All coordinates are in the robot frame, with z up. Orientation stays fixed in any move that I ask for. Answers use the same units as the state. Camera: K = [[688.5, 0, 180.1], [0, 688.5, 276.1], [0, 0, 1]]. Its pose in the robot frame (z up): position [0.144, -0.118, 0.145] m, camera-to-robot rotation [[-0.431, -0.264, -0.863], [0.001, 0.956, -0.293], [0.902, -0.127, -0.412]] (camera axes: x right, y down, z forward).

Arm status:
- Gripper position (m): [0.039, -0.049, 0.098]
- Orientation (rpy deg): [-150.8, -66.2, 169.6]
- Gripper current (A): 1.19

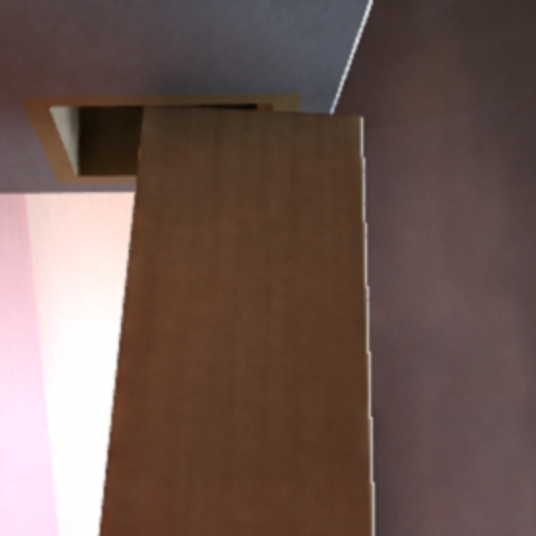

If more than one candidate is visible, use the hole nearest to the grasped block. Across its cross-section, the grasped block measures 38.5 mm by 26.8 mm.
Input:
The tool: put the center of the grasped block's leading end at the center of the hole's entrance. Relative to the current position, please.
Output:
[0.000, -0.005, -0.018]
